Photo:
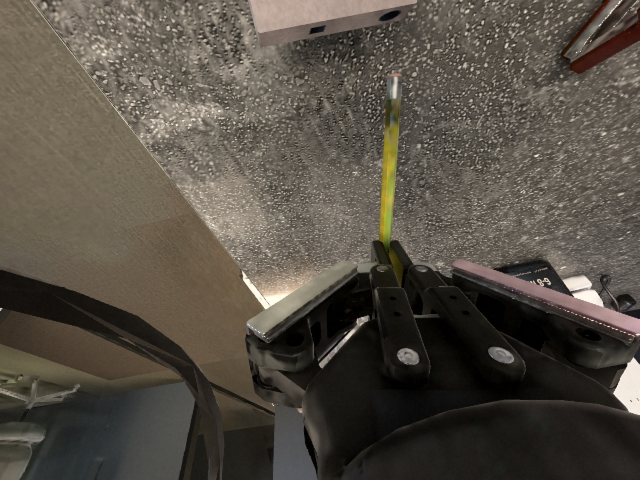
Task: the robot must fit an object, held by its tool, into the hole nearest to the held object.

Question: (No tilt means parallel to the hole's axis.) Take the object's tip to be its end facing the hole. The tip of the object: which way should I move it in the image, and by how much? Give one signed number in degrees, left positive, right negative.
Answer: 10°
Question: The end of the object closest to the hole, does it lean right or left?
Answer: It leans right.
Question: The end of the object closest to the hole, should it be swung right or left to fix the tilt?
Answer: It should be swung left.
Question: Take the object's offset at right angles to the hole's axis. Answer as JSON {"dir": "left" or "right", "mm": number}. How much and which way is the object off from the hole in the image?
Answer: {"dir": "left", "mm": 1}
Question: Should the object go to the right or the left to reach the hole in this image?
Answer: The right
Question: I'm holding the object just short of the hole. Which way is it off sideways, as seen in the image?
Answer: Left.
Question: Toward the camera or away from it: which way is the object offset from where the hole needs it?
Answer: Away
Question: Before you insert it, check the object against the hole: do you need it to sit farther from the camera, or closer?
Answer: Closer
